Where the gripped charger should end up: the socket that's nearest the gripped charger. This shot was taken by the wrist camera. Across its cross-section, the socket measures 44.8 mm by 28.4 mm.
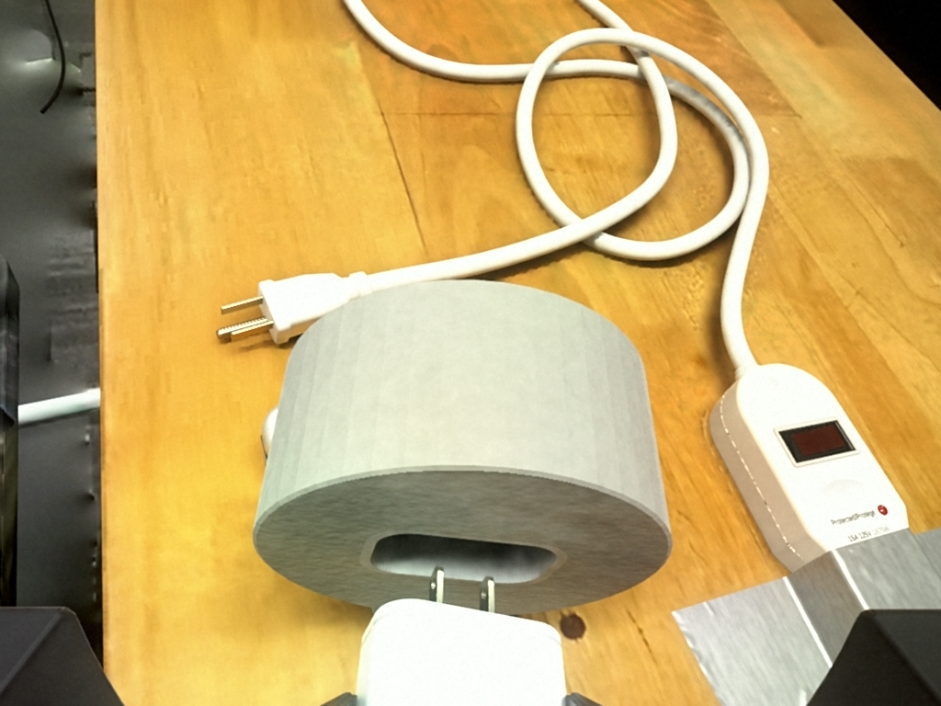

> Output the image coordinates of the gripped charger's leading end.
(461, 574)
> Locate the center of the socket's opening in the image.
(462, 560)
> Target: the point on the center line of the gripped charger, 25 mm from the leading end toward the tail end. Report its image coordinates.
(461, 678)
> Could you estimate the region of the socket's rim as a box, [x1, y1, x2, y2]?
[371, 533, 556, 582]
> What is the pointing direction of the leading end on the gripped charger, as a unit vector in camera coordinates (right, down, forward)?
[0.00, -0.66, 0.75]
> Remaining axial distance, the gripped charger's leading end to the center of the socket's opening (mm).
4.5 mm
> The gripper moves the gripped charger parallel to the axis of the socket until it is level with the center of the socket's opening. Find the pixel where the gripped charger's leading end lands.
(462, 556)
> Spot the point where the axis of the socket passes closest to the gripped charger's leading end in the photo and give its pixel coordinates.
(462, 578)
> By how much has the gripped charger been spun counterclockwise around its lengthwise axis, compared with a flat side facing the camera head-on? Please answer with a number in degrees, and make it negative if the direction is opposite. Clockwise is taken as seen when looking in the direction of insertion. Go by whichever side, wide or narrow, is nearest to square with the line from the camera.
-19.4
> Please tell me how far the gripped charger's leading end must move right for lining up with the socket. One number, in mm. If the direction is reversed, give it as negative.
0.0
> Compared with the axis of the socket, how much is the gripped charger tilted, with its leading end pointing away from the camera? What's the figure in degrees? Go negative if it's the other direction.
13.1
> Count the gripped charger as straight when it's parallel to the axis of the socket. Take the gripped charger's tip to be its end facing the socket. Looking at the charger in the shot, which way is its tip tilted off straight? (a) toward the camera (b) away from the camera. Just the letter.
b
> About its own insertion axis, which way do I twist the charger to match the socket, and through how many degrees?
Counterclockwise, through 6.0 degrees.
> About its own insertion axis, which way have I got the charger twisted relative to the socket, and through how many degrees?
Clockwise, through 6.0 degrees.
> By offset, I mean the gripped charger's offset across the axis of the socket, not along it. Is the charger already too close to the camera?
Yes
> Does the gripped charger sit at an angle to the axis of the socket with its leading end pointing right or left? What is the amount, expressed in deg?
left, 0.6 degrees
